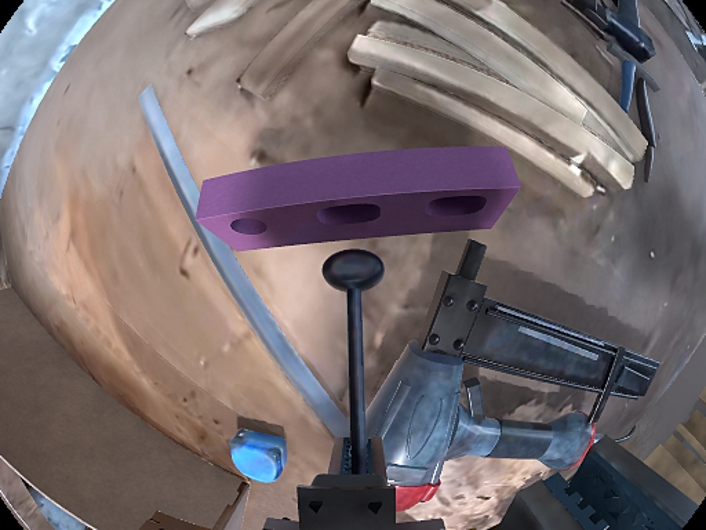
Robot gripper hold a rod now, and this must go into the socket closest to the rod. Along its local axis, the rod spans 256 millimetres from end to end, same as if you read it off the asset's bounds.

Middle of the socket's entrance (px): (349, 214)
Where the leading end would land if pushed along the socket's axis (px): (351, 223)
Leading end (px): (352, 252)
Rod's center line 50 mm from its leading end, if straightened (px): (356, 330)
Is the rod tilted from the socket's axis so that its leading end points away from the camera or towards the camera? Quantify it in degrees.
Away, 3.8 degrees
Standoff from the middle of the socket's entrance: 20.4 mm
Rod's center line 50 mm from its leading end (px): (354, 329)
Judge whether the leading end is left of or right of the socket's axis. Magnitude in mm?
Right, 1.0 mm
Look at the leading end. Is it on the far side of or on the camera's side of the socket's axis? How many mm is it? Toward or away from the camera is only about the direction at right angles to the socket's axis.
Far side, 12.7 mm
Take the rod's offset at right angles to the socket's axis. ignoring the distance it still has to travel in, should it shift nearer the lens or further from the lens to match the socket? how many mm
nearer the lens, 12.7 mm
